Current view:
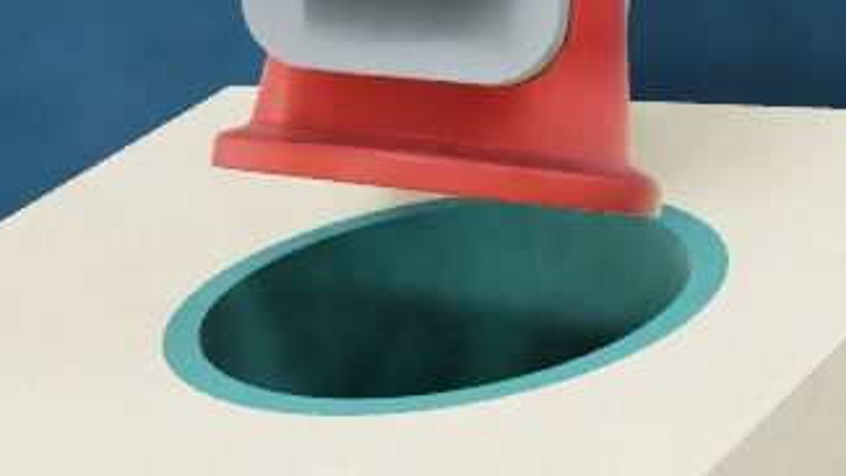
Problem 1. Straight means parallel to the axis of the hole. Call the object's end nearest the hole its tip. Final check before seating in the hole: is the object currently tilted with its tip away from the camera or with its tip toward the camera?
It is tilted with its tip 19° toward the camera.
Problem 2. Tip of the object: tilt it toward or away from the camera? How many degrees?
Away, 19°
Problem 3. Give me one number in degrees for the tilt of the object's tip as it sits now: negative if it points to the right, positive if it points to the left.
+16°
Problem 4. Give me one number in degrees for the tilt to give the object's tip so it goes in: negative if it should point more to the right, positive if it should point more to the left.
-16°
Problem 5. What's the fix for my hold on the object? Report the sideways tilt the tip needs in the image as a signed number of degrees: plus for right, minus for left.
16°
